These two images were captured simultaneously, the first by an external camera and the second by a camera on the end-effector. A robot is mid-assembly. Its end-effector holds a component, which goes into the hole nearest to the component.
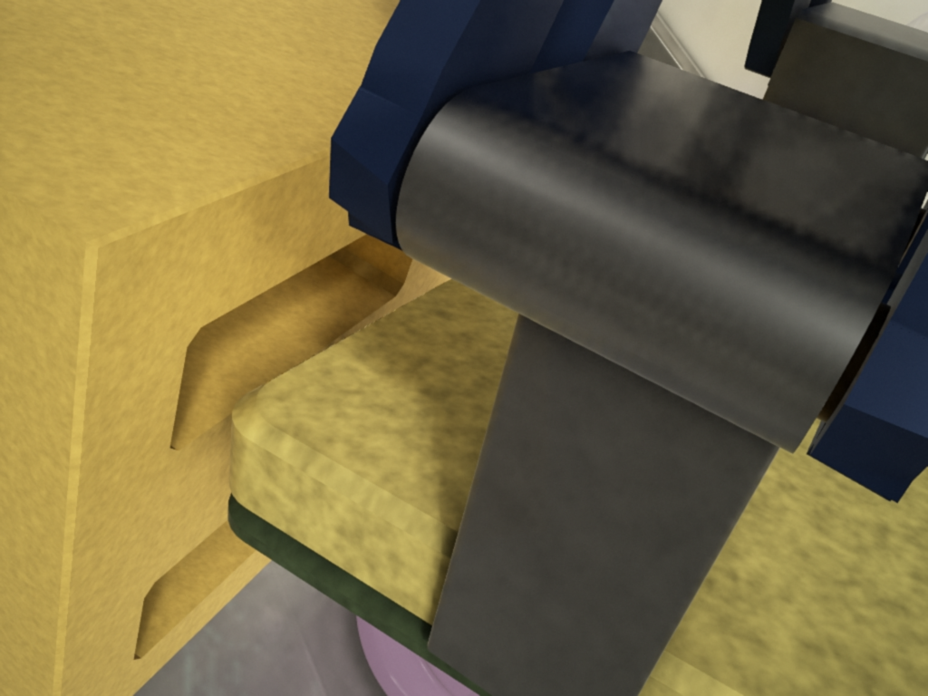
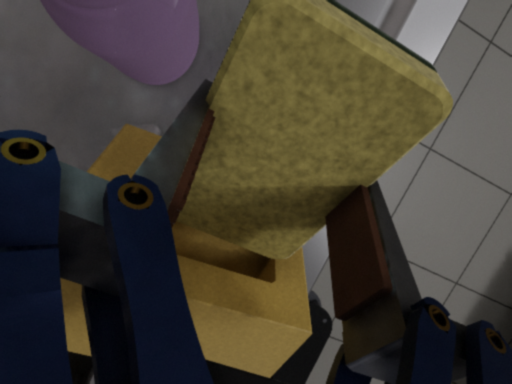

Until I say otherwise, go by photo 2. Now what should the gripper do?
Swing the component's rear end 7° to the left and 9° away from the viewer, pivoting on its leading end. Shift the component 1.1 mm to the left and 6.4 mm toward the viewer. Then slide it straight in.
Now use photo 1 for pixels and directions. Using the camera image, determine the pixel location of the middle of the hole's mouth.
(320, 308)
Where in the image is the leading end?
(353, 375)
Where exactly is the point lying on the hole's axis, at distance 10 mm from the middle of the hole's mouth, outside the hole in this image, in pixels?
(371, 340)
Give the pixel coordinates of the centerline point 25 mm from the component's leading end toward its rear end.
(487, 445)
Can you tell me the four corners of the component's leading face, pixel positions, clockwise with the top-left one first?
(223, 396), (457, 267), (439, 361), (219, 514)
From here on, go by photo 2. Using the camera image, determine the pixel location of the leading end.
(226, 223)
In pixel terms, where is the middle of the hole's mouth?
(212, 245)
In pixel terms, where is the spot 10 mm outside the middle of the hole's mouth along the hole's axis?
(219, 231)
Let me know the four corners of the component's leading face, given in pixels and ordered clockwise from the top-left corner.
(173, 183), (281, 229), (278, 263), (159, 216)
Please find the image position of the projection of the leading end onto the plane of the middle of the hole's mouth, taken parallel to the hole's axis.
(218, 238)
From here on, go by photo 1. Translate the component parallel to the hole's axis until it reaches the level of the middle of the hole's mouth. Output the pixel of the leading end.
(303, 343)
